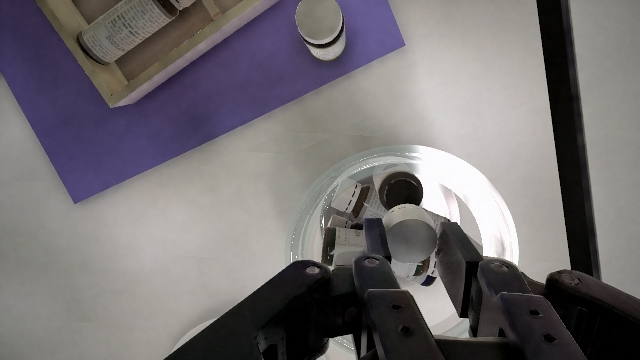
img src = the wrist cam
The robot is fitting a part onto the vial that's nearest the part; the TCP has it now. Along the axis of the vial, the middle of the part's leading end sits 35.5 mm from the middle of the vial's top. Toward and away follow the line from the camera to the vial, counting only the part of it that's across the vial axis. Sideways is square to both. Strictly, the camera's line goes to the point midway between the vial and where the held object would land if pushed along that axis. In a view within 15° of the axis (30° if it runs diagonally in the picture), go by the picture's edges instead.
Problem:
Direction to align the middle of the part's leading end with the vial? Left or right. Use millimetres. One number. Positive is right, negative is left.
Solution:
4.7
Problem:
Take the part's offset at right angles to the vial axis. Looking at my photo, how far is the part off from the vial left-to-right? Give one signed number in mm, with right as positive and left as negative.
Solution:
-4.7 mm
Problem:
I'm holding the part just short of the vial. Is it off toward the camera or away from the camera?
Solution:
It's off away from the camera.
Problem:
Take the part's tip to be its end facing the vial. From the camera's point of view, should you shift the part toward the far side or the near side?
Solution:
The near side
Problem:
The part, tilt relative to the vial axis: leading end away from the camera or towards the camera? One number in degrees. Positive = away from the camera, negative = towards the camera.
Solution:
-11
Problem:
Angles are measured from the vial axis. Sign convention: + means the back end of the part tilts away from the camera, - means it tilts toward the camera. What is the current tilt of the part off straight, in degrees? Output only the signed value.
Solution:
+11
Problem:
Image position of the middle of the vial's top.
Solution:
(403, 197)
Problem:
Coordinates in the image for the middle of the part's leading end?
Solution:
(405, 225)
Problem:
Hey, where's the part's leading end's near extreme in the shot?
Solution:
(395, 205)
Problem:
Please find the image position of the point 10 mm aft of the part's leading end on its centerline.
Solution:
(409, 237)
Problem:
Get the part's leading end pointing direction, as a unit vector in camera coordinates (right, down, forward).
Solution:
[0.06, -0.40, 0.92]
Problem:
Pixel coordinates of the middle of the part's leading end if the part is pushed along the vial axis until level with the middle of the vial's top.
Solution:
(396, 204)
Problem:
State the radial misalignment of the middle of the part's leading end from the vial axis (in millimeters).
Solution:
5.0 mm
